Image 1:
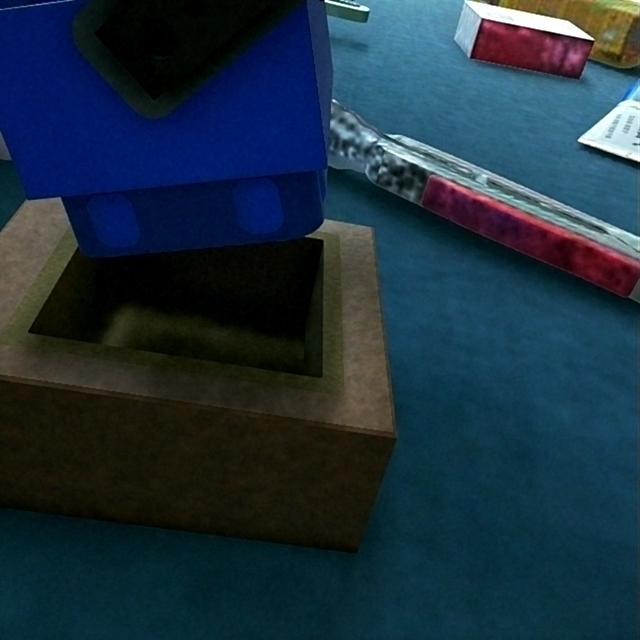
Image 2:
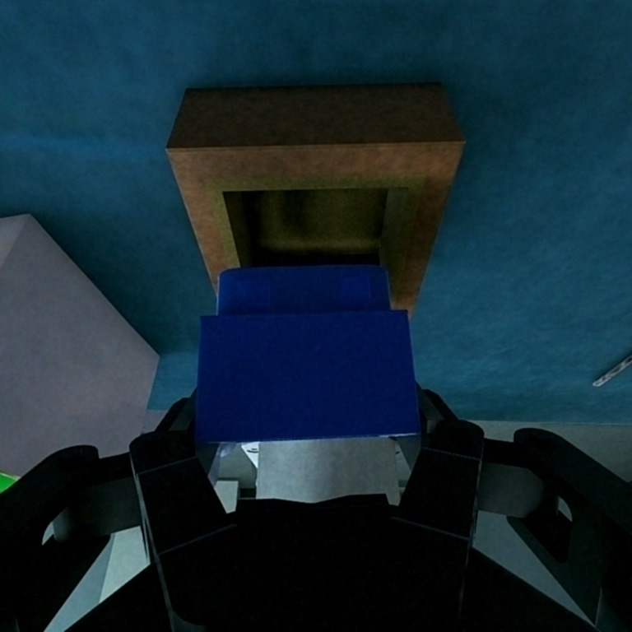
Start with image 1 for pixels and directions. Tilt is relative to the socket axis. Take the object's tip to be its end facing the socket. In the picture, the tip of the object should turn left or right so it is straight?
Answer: left
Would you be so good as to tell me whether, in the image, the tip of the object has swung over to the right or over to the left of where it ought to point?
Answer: It has swung 18° over to the right.
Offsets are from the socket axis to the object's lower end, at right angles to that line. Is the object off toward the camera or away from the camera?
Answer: away from the camera
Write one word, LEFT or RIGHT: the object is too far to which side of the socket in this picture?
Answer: RIGHT
